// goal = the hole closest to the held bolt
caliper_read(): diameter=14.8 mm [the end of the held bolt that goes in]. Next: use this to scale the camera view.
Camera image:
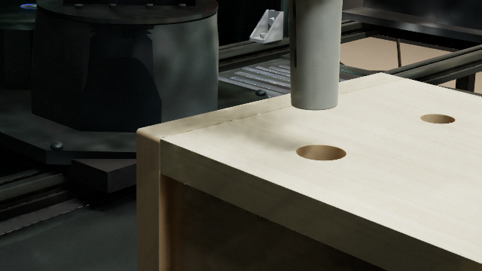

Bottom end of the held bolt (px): x=314, y=104
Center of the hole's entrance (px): x=321, y=152
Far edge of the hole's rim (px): x=321, y=144
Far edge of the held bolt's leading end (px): x=314, y=99
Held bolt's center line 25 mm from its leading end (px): x=315, y=24
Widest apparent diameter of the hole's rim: 50 px
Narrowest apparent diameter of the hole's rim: 16 px
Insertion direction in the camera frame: [-0.02, 0.95, 0.30]
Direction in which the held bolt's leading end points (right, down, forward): [0.01, 0.96, 0.28]
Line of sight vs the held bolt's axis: 76°
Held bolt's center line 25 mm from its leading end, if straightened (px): x=317, y=24
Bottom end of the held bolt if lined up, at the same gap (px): x=323, y=105

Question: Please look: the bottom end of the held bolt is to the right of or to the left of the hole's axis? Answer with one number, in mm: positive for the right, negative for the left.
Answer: -2.7

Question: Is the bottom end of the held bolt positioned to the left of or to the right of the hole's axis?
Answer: Left

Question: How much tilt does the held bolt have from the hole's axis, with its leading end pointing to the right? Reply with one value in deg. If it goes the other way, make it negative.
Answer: 2
